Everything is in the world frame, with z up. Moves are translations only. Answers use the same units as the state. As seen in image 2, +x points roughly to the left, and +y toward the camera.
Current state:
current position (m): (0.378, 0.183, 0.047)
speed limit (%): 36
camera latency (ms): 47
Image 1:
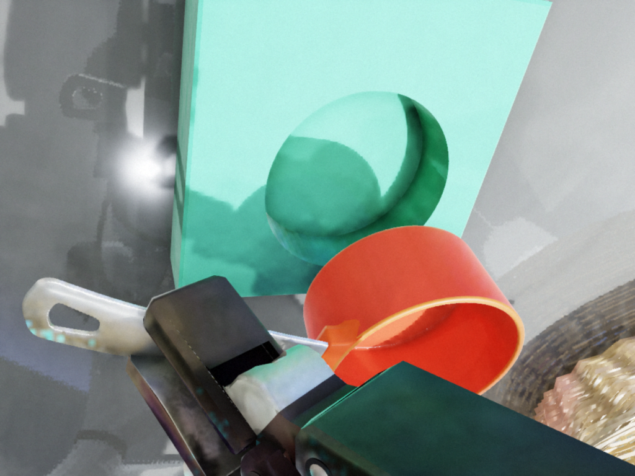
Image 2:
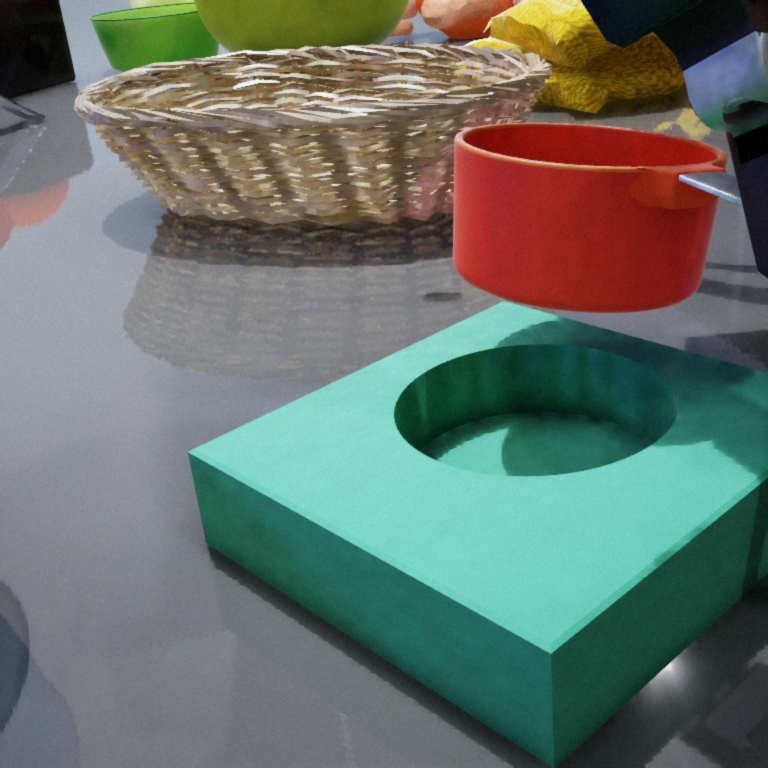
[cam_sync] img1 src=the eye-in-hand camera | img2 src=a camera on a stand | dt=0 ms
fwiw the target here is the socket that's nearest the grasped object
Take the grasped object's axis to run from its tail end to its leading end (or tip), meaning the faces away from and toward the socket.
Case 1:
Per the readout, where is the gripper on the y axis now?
0.183
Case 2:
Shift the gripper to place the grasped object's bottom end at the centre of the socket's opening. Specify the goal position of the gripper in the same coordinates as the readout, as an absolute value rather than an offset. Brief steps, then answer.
Now at (0.378, 0.183, 0.047)
Move by (0.011, 0.027, -0.020)
x: 0.378 + 0.011 = 0.389
y: 0.183 + 0.027 = 0.210
z: 0.047 - 0.020 = 0.027
So: (0.389, 0.210, 0.027)
